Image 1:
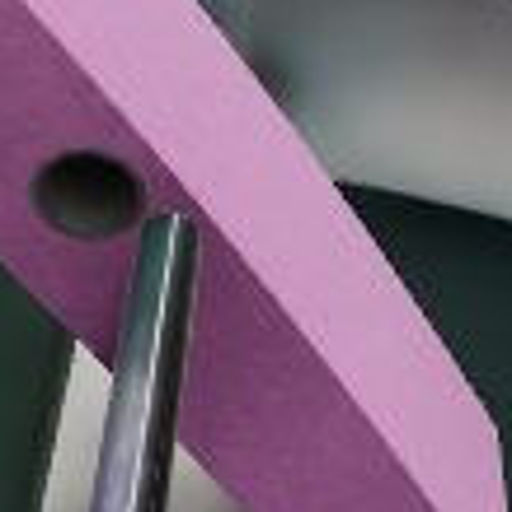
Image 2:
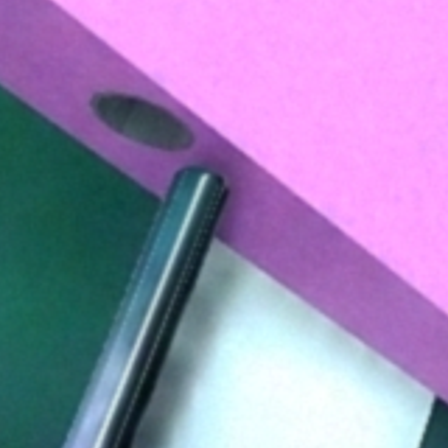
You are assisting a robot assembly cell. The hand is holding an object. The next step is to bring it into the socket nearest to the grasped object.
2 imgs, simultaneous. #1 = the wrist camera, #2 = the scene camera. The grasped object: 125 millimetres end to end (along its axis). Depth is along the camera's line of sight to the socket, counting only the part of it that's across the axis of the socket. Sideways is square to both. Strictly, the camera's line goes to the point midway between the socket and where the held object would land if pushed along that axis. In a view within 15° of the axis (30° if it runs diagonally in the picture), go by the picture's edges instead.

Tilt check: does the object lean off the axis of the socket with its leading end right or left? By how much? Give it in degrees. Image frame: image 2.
1° left
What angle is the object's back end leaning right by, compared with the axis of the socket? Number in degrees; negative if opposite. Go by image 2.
1
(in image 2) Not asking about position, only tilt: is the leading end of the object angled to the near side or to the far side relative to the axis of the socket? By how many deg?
9° to the near side
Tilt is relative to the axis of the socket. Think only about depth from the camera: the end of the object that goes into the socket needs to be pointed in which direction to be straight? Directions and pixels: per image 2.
Away from the camera
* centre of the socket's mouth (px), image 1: [88, 195]
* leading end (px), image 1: [171, 226]
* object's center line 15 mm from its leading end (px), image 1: [151, 357]
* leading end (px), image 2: [206, 172]
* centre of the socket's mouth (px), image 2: [142, 122]
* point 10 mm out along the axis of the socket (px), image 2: [102, 210]
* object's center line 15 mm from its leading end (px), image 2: [149, 318]
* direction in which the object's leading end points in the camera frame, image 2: [0.29, -0.91, 0.29]
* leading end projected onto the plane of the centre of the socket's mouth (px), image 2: [218, 145]
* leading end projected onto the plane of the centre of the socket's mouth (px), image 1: [174, 205]
